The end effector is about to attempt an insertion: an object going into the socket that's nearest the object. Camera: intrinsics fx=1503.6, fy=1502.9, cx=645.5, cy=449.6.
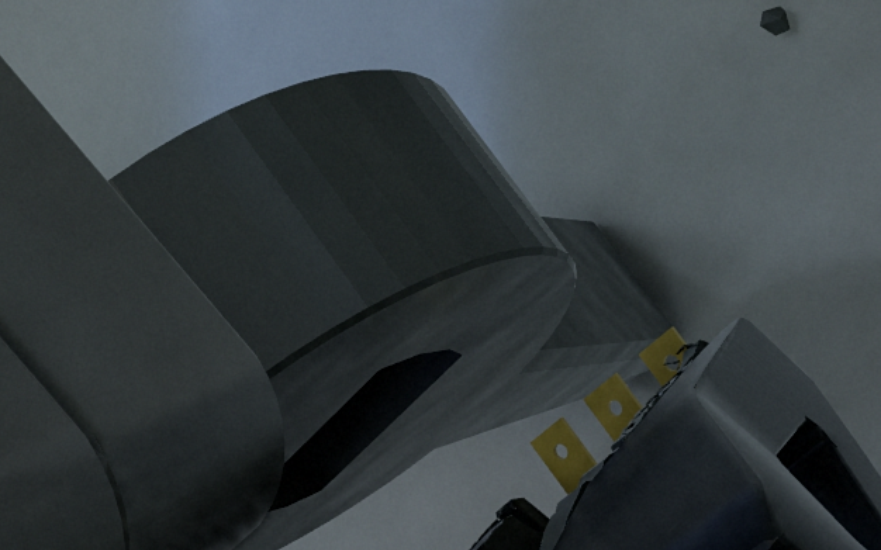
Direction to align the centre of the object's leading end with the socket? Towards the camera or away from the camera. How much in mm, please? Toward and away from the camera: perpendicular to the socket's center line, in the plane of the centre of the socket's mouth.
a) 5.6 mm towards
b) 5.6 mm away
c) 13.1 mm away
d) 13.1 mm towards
b

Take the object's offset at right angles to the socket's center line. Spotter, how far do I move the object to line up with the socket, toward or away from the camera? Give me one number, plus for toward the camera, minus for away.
-5.6 mm

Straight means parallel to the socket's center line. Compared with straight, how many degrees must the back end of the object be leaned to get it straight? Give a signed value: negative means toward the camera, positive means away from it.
-5°

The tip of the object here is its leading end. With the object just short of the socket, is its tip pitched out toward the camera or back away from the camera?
Out toward the camera

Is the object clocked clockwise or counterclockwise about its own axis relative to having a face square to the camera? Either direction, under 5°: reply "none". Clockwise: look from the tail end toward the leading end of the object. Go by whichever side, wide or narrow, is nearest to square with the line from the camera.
Counterclockwise

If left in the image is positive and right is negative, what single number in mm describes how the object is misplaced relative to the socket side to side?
-25.0 mm

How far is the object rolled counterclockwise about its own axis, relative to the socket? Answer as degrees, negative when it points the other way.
-2
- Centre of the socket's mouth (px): (348,434)
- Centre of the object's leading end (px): (600,386)
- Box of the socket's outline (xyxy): [232, 350, 461, 516]
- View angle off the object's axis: 83°
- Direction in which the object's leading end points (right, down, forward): [-0.59, -0.80, 0.06]
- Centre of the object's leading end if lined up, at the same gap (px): (416,530)
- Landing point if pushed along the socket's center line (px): (528,289)
